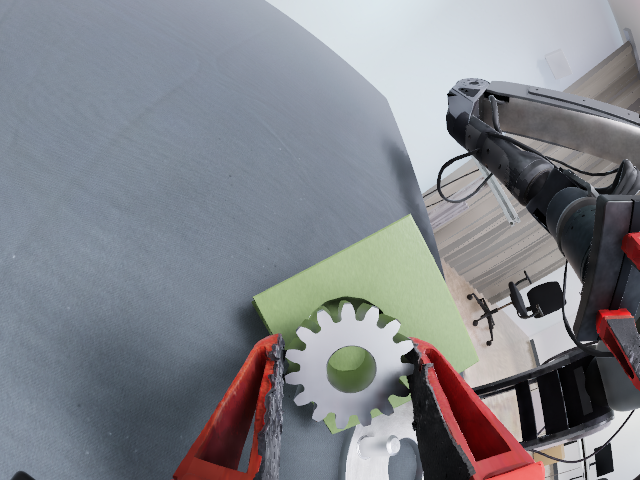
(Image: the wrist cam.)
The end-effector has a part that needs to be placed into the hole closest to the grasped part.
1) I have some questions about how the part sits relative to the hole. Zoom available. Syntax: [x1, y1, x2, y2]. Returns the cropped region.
[270, 230, 460, 420]
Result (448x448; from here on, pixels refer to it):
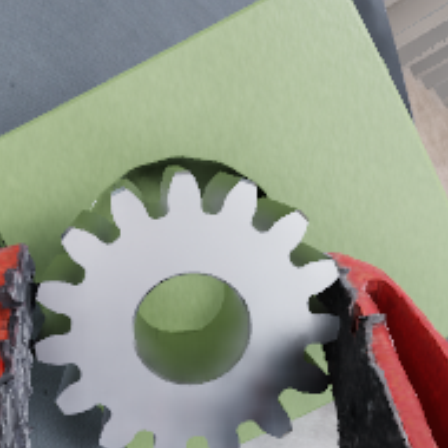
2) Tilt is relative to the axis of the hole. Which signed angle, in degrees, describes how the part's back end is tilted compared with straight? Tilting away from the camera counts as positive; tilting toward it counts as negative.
-7°
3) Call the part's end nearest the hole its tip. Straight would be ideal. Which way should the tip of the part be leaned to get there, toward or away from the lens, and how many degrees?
Toward the lens, 7°
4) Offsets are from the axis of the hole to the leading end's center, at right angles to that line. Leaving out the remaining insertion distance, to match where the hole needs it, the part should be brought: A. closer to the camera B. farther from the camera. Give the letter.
B
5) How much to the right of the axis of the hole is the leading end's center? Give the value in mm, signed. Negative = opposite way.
-0.7
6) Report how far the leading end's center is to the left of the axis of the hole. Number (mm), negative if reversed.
0.7
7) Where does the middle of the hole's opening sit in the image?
x=182, y=262
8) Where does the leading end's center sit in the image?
x=179, y=291
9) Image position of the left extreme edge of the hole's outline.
x=75, y=262
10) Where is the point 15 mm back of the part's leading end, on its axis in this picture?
x=186, y=311
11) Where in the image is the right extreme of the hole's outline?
x=290, y=257
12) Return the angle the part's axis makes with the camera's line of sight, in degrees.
13 degrees
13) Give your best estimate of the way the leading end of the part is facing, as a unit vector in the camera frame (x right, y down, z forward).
[0.02, 0.18, 0.98]
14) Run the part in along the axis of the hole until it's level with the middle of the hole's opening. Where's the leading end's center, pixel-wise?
x=179, y=251
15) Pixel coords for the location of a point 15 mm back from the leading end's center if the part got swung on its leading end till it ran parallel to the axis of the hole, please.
x=179, y=323
